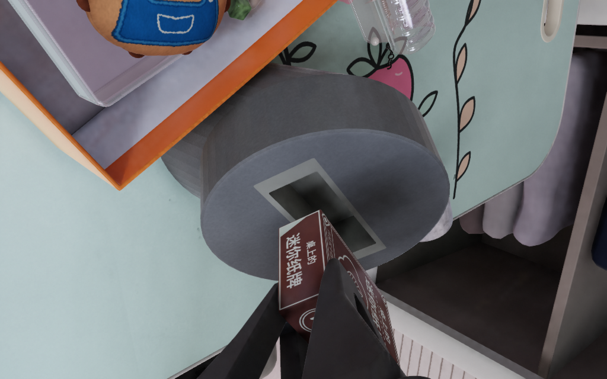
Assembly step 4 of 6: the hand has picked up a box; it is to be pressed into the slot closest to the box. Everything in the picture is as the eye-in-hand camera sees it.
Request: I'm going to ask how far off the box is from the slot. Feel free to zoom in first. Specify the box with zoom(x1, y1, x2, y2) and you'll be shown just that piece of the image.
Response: zoom(220, 80, 430, 290)
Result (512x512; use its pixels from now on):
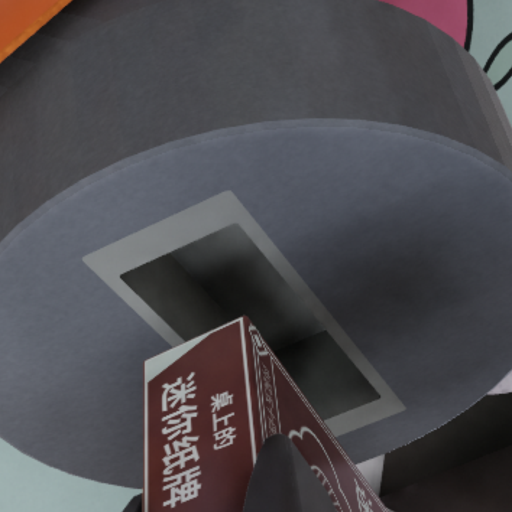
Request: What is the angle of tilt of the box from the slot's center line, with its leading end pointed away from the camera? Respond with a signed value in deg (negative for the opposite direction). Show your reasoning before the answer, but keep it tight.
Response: Leading end at (282, 452)
10 mm back along its center line: (287, 496)
If it were straight, that would be at (293, 504)
The difference has a component of 6.7 px closer to the camera
At about 2.84 px/mm, that's 6.7 / 2.84 = 2.4 mm
Its back end leans asin(2.4 / 10) = 14° that way, so its leading end points farther from the camera
Final answer: 14
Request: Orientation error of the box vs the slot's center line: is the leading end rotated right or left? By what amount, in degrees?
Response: 4 degrees right
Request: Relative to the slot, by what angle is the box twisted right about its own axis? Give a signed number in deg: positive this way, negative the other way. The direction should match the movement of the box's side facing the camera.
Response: -1
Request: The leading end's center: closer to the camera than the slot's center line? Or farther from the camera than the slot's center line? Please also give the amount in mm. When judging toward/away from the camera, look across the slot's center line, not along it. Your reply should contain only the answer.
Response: 3.2 mm farther
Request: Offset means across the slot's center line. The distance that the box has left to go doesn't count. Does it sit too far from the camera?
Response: Yes.
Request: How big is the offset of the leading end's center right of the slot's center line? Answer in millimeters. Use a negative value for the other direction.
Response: -0.5
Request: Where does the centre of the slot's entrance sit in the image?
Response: (262, 342)
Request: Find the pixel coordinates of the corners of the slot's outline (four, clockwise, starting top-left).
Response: (117, 275), (236, 221), (382, 397), (282, 437)
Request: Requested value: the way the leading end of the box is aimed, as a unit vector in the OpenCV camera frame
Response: [-0.04, -0.61, 0.79]
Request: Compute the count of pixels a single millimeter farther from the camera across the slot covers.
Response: 3.2
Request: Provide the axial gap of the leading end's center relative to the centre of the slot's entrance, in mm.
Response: 21.0
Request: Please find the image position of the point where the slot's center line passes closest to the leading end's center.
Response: (283, 442)
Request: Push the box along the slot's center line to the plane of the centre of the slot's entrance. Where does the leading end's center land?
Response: (261, 352)
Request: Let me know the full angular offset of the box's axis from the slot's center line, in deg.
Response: 14
